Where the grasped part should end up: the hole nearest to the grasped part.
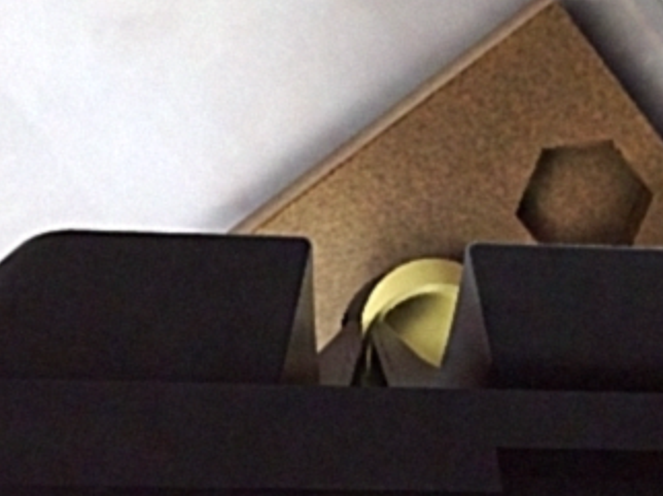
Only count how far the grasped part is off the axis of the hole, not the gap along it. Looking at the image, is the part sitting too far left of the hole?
No
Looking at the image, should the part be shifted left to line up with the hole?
Yes
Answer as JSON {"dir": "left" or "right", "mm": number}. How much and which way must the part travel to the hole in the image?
{"dir": "left", "mm": 4.9}
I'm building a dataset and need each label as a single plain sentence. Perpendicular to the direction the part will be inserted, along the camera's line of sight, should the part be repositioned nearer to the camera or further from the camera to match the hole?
It should be repositioned further from the camera.
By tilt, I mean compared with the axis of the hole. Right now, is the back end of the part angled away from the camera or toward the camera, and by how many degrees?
Toward the camera, 2 degrees
